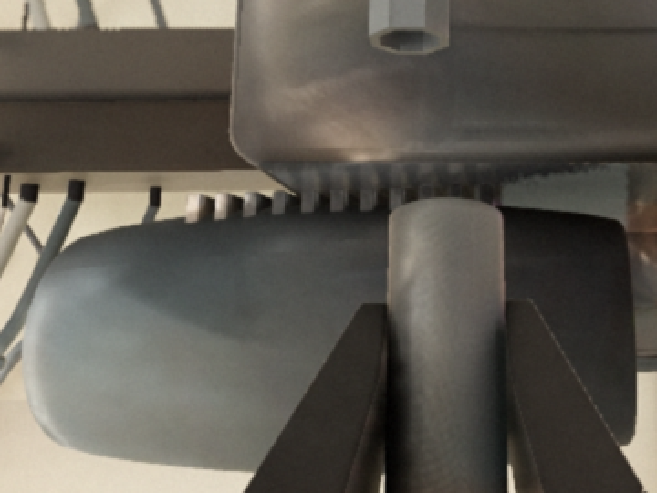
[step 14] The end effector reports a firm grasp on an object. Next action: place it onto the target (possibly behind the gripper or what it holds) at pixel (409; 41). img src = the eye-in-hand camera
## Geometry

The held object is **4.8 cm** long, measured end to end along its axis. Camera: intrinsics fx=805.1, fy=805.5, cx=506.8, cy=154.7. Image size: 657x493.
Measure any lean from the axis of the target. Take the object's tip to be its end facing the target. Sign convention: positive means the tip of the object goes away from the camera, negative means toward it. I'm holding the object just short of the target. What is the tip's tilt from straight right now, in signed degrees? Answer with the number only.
13
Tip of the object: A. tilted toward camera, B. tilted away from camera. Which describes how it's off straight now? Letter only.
B
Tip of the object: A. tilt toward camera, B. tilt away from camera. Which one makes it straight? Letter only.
A
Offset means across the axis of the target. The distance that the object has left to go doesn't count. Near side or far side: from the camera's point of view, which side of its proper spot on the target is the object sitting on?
Far side
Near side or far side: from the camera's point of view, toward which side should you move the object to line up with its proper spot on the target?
Near side
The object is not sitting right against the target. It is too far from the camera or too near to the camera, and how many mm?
Too far from the camera, by 2.5 mm.
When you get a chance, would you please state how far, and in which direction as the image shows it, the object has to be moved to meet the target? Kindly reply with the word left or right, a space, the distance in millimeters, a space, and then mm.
left 5.7 mm
